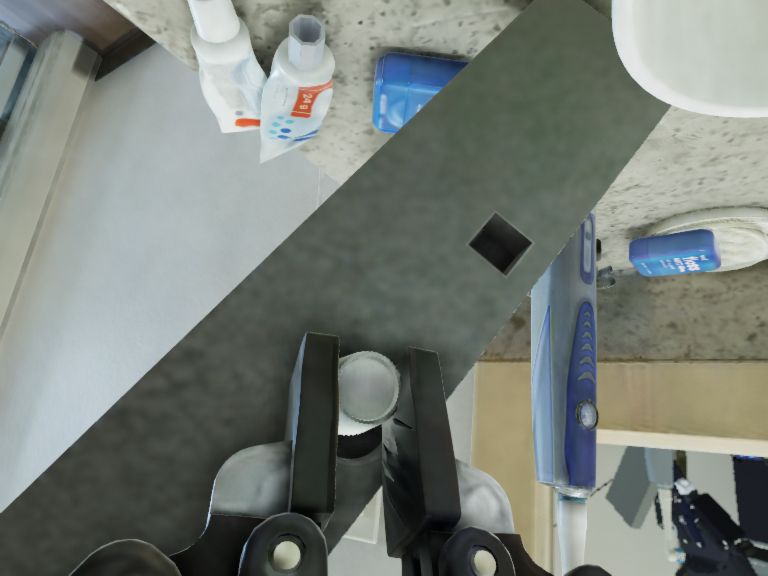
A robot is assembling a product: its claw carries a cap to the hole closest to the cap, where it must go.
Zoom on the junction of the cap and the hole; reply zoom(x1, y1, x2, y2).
zoom(270, 290, 480, 500)
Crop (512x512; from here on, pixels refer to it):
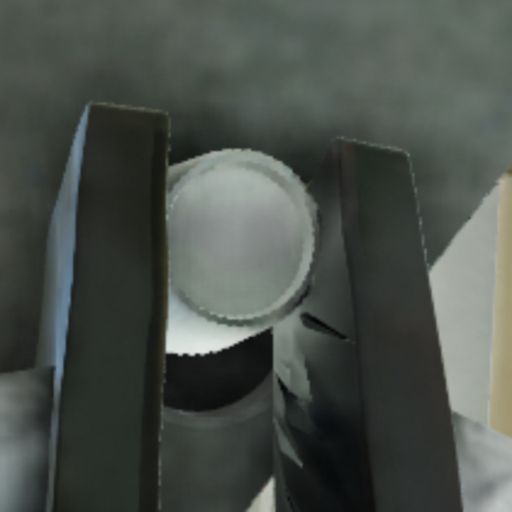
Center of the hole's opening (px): (209, 314)
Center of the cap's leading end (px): (192, 257)
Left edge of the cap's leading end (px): (97, 255)
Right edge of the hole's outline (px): (306, 314)
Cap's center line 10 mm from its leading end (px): (214, 250)
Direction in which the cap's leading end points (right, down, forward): [-0.28, 0.27, 0.92]
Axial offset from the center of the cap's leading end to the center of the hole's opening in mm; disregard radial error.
Can't tell exactly from nearly end-on: about 0 to 3 mm. A look from the side would help.
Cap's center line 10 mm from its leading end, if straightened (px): (201, 249)
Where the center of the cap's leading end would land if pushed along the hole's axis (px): (191, 258)
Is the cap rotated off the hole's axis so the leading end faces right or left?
Left
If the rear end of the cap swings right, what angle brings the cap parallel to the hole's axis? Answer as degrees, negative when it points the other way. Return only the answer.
-7
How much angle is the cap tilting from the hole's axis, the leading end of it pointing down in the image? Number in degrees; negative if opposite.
0
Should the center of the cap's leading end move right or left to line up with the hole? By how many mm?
2 mm right
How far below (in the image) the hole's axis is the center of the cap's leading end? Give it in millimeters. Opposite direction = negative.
-5
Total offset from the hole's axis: 6 mm
